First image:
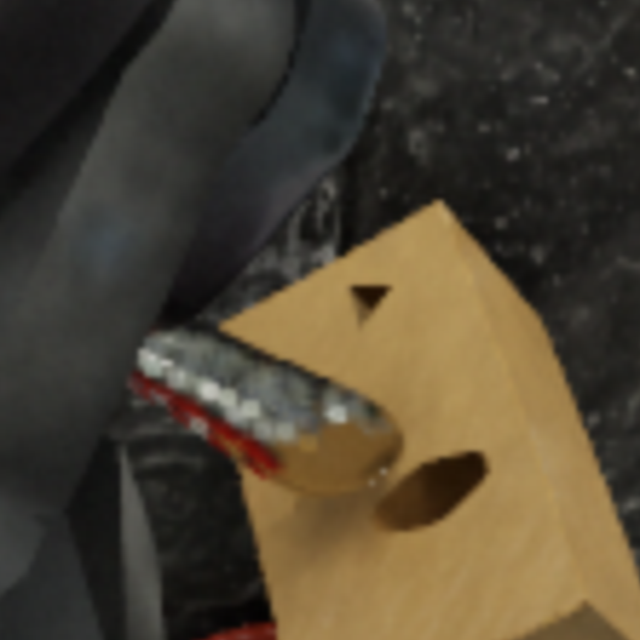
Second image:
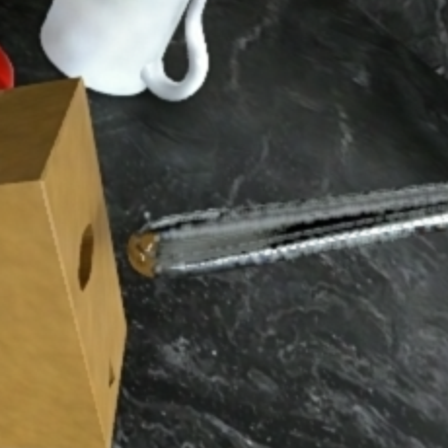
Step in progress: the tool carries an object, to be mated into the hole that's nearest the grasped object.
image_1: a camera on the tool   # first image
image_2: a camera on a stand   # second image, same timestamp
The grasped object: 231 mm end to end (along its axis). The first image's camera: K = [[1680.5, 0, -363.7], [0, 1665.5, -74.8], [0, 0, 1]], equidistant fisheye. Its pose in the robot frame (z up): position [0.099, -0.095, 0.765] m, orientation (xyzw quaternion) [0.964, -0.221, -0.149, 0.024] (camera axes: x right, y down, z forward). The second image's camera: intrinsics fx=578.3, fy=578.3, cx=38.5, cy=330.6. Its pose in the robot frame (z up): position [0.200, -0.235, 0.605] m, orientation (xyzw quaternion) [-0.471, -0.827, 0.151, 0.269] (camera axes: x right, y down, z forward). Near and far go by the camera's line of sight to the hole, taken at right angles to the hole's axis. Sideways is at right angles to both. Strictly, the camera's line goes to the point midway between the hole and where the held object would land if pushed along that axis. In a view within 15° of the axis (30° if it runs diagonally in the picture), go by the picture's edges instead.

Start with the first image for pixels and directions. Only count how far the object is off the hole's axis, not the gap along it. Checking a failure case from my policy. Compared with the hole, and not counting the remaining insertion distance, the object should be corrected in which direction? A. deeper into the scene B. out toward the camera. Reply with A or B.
B
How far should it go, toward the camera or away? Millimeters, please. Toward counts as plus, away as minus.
+6 mm
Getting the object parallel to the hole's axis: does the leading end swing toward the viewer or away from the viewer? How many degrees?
2° away
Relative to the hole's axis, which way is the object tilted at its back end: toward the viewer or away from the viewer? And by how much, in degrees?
2° away
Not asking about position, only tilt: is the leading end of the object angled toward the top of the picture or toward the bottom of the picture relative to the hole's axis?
up
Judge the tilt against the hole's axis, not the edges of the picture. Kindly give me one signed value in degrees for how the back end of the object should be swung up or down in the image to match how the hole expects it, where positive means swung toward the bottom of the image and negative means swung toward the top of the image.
-6°
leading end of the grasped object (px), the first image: [374, 471]
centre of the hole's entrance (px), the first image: [429, 493]
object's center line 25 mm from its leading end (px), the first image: [295, 428]
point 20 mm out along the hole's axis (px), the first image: [383, 452]
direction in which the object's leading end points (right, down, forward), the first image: [0.78, 0.49, 0.39]
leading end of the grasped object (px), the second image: [127, 252]
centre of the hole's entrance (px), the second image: [86, 256]
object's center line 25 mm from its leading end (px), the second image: [230, 237]
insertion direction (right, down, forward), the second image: [-0.95, 0.03, 0.30]
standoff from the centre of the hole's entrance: 9 mm
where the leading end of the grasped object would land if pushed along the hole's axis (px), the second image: [91, 255]
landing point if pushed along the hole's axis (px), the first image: [396, 489]
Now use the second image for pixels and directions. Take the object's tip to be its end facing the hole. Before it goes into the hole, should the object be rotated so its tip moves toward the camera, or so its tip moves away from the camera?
It should be rotated so its tip moves away from the camera.
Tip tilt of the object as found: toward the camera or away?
As found, the tip is tilted 5° toward the camera.
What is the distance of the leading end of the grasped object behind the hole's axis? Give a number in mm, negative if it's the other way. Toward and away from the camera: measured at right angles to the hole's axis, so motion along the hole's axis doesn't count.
7
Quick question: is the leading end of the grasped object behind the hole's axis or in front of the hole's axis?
behind
